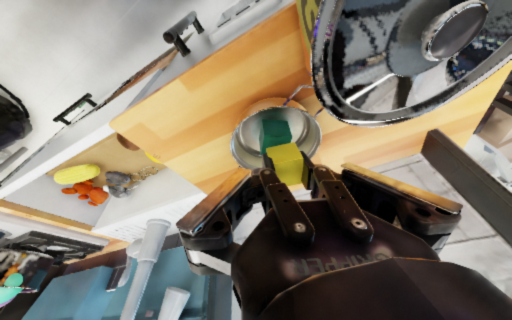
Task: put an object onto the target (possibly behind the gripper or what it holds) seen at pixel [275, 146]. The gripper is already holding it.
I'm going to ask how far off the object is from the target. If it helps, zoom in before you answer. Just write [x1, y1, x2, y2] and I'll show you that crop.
[250, 110, 350, 210]
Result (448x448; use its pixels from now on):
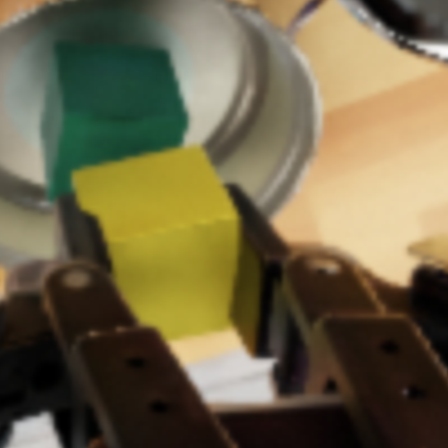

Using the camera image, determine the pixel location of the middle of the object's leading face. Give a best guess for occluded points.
[143, 209]

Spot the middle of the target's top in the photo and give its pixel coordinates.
[116, 165]

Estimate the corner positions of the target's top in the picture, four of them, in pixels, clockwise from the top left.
[63, 114], [192, 120], [161, 209], [47, 205]

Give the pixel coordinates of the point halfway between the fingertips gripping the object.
[147, 223]

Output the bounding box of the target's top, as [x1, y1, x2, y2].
[47, 114, 192, 209]

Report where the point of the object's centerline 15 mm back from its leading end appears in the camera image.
[156, 247]

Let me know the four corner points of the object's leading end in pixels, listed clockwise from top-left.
[70, 170], [199, 141], [209, 245], [91, 270]

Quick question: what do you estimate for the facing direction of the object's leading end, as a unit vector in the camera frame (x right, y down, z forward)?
[-0.07, -0.56, 0.83]

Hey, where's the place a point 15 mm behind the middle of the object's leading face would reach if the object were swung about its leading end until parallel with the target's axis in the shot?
[154, 259]

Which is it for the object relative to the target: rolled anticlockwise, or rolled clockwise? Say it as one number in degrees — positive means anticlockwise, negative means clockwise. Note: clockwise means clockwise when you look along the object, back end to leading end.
17

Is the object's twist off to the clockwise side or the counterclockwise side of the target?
counterclockwise

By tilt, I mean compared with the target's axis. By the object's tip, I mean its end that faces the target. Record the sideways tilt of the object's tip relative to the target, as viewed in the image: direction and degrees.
Left, 4°

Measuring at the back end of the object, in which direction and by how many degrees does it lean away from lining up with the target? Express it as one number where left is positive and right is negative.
-4°

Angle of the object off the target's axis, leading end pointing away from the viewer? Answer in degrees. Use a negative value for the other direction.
13

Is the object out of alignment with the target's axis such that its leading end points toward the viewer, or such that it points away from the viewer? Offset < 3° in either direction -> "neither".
Away

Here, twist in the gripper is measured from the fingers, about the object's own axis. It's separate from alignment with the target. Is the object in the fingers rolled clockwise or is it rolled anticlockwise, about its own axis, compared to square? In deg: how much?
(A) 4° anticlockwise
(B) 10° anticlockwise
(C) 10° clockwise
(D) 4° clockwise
B

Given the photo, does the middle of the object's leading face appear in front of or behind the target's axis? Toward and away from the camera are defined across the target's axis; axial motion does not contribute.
Behind

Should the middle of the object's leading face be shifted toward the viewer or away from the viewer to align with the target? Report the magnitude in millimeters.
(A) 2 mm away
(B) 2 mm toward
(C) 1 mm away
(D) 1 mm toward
B
